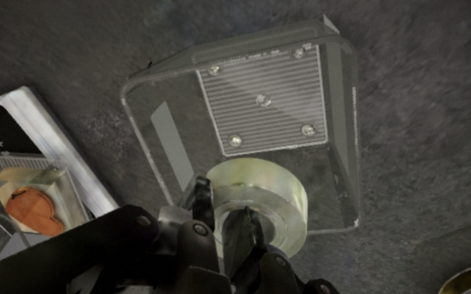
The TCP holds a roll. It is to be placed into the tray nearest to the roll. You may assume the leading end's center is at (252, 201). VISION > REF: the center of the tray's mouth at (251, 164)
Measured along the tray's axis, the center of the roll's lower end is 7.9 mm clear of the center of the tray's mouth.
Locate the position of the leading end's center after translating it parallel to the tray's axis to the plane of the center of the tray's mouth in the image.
(253, 191)
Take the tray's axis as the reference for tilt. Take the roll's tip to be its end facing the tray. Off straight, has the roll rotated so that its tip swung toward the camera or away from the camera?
Toward the camera
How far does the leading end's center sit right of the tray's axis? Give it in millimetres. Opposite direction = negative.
3.7
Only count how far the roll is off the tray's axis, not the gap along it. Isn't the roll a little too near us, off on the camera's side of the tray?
No
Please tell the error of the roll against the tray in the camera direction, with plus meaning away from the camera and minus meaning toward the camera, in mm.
+16.0 mm
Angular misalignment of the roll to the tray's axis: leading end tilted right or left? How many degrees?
1° right
